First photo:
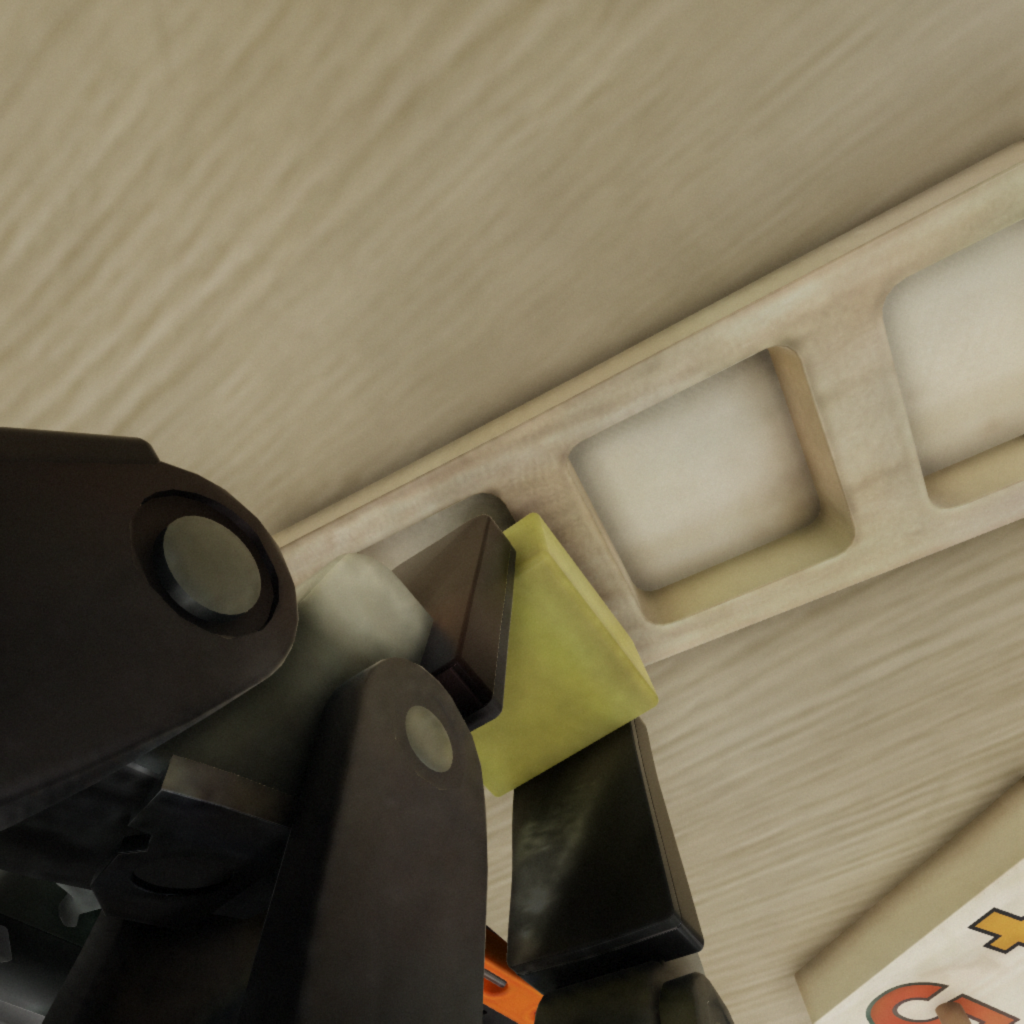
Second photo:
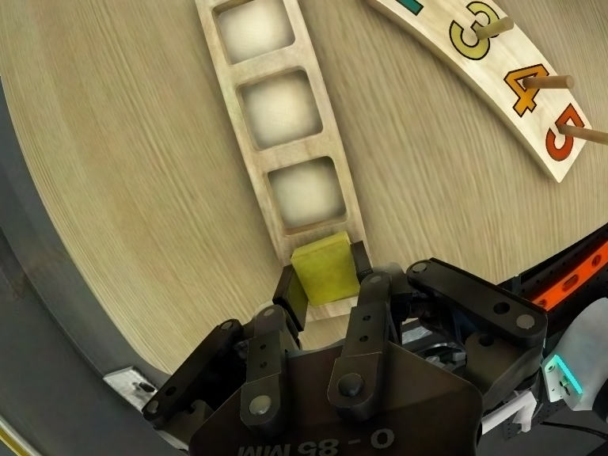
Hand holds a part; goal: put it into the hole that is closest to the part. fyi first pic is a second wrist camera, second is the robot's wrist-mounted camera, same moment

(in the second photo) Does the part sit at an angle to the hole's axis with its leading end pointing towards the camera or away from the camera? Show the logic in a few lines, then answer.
If it were straight, the part would be seen about 27° from end-on
It's seen about 22° from end-on
Its rear end leans 27 - 22 = 5° towards the camera, so its leading end points away from the camera
=> Away

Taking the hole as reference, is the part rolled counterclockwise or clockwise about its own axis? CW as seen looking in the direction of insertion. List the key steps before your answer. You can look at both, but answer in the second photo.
Across its leading end, its midline runs from [304, 272] to [355, 254]
Matched to the hole, that would run from [303, 269] to [356, 257]
So it's rolled about 7° counterclockwise
=> Counterclockwise

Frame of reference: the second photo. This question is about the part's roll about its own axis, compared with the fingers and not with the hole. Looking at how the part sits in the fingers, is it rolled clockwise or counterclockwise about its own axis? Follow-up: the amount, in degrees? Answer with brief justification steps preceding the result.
Across its leading end, its midline runs from [304, 272] to [355, 254]
Square in the fingers, that would run from [304, 271] to [355, 254]
So it's rolled about 1° counterclockwise
=> Counterclockwise, 1 deg

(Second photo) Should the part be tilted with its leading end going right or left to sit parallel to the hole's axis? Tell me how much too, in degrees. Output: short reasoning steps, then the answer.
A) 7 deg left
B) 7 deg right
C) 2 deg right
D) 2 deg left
Leading end at [329, 263]
10 mm back along its center line: [329, 270]
If it were straight, that would be at [329, 271]
The difference has a component of 0.8 px left
At about 1.84 px/mm, that's 0.8 / 1.84 = 0.4 mm
Its rear end leans asin(0.4 / 10) = 2° that way, so its leading end points right
=> D

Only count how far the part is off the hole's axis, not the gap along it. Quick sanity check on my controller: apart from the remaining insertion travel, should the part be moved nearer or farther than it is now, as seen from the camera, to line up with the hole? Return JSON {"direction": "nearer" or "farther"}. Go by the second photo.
{"direction": "farther"}

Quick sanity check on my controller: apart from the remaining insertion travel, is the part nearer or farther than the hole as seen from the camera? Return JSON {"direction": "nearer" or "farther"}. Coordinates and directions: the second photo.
{"direction": "nearer"}

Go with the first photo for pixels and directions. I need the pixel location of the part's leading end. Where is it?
[513, 624]

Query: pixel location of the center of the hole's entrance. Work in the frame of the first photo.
[455, 617]

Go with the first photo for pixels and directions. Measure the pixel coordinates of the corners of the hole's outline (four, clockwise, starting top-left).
[309, 575], [495, 484], [594, 657], [423, 724]

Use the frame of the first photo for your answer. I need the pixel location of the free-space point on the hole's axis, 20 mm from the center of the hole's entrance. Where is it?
[439, 692]

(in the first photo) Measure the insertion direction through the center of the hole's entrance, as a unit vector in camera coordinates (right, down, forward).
[0.03, -0.40, 0.92]

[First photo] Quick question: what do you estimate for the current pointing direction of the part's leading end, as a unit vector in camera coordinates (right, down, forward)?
[-0.04, -0.34, 0.94]

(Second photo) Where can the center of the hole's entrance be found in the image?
[329, 275]

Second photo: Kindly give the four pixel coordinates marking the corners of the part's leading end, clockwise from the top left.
[294, 248], [345, 229], [364, 277], [314, 294]

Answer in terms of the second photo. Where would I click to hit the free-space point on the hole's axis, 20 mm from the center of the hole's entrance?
[330, 293]

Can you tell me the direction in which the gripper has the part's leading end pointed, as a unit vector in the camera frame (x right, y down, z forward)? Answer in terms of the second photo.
[0.11, -0.26, 0.96]

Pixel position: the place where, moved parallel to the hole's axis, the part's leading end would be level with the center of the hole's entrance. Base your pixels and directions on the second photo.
[329, 258]

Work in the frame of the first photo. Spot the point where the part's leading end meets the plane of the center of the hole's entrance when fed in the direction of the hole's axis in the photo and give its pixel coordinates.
[514, 605]

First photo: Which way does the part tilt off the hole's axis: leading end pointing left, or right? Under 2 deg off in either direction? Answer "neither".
Left

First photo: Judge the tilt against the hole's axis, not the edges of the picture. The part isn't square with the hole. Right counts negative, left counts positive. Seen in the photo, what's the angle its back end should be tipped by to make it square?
4°
